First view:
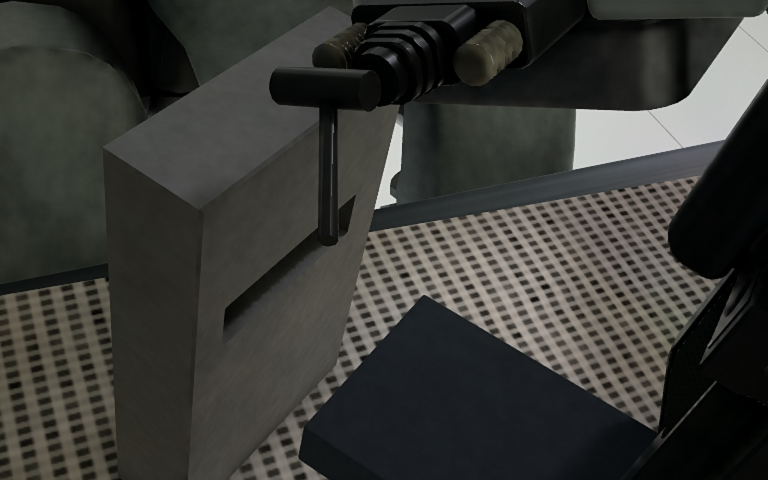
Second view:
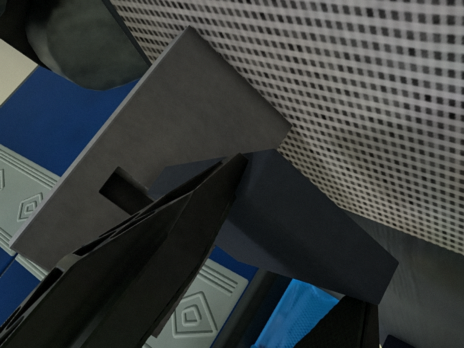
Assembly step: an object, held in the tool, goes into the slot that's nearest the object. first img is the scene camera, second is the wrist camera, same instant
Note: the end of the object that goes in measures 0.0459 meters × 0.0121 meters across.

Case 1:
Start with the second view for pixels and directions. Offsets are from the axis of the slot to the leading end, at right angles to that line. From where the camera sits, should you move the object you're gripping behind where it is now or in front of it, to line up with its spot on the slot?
In front
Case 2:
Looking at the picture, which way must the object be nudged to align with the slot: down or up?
Down
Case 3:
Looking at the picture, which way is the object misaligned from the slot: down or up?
Up
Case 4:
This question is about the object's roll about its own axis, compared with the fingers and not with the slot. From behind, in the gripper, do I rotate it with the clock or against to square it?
with
